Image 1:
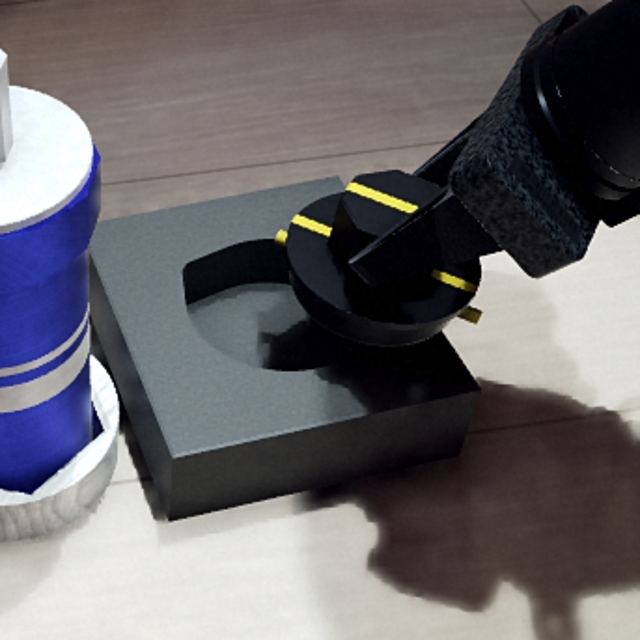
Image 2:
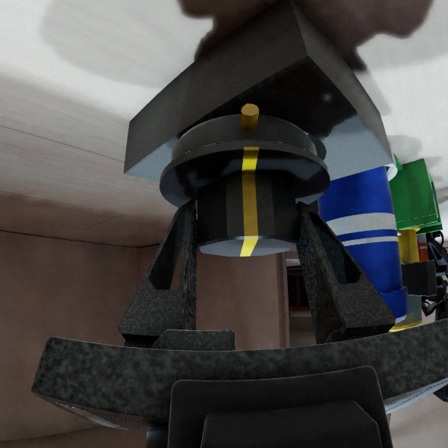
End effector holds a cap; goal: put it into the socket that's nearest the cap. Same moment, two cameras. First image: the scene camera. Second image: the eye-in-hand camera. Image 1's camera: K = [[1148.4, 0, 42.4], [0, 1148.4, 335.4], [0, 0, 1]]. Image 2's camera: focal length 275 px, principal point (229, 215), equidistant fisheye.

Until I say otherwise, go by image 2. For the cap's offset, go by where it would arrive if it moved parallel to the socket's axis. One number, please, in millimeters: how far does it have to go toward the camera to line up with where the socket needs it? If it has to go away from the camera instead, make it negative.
-35.1 mm
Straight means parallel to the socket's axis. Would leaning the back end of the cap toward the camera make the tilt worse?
Yes
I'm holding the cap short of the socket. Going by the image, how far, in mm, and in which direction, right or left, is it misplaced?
9.8 mm, left
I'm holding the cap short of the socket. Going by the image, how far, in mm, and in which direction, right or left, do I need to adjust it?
9.8 mm, right
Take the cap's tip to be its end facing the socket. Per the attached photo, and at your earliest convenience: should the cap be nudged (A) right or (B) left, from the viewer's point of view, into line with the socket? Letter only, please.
A
